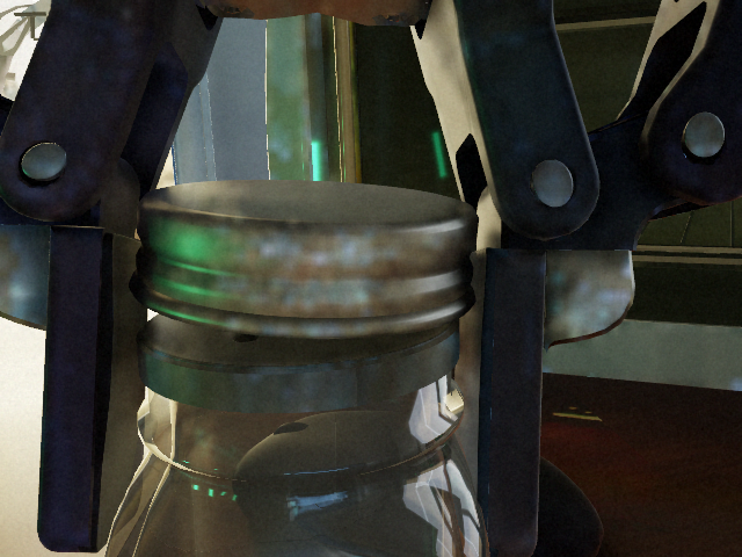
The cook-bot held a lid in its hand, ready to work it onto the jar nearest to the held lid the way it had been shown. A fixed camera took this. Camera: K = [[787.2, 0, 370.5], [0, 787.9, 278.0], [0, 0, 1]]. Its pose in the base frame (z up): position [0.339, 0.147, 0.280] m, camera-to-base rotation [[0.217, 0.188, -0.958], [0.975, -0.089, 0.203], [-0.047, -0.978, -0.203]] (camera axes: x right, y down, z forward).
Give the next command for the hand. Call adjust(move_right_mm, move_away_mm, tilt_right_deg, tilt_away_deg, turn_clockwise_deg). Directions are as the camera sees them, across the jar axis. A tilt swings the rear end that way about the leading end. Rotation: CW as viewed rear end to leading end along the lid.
adjust(-0.8, -4.5, -5, 1, 0)
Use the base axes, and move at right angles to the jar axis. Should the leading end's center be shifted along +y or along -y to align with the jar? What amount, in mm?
-y, 1 mm
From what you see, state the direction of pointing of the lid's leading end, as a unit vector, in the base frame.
[-0.03, -0.08, -1.00]
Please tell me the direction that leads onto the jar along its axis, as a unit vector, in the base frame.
[0.00, 0.00, -1.00]
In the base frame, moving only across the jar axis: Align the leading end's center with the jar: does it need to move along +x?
yes
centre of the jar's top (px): (299, 314)
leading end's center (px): (303, 287)
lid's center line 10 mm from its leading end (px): (304, 213)
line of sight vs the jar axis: 76 deg
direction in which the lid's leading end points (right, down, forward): [-0.04, 0.97, 0.22]
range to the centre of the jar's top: 10.2 cm
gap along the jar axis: 3 mm
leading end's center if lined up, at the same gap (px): (298, 295)
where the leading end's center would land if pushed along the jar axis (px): (304, 306)
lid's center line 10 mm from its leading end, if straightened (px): (298, 213)
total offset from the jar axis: 5 mm
